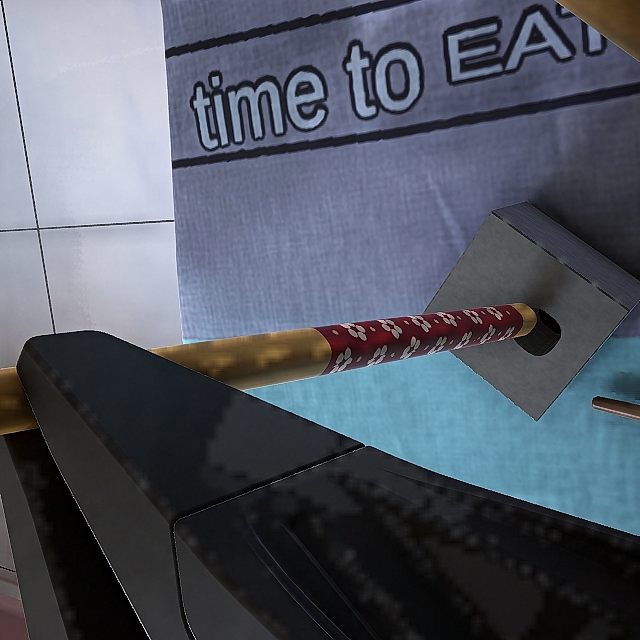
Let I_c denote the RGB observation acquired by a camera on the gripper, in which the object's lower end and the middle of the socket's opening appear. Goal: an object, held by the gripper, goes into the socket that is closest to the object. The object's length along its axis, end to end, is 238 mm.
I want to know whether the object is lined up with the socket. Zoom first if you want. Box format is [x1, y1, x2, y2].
[440, 230, 590, 380]
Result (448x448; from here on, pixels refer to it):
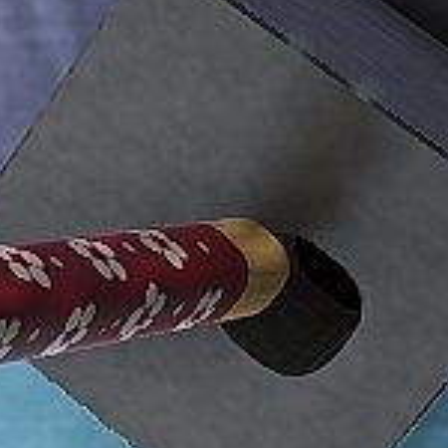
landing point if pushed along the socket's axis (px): (259, 258)
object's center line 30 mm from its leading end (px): (79, 292)
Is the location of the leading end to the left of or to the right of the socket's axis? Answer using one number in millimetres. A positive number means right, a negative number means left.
-2.7
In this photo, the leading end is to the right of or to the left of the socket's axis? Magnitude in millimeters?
left, 2.7 mm
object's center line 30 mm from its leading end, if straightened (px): (130, 349)
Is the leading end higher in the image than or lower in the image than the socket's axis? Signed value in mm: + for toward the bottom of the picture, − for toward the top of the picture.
-3.8
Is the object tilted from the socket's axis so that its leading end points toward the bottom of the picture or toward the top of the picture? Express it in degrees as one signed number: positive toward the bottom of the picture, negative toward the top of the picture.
7.0
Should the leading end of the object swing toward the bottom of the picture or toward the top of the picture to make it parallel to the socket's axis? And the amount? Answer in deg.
up, 7.0°
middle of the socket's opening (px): (287, 305)
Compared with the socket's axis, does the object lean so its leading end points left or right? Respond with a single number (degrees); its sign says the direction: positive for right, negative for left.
8.3
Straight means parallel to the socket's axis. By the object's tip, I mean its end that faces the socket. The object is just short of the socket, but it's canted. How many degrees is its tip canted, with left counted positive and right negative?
-8.3°
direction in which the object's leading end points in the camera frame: [0.63, -0.07, 0.77]
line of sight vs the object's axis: 24.5°
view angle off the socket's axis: 20.4°
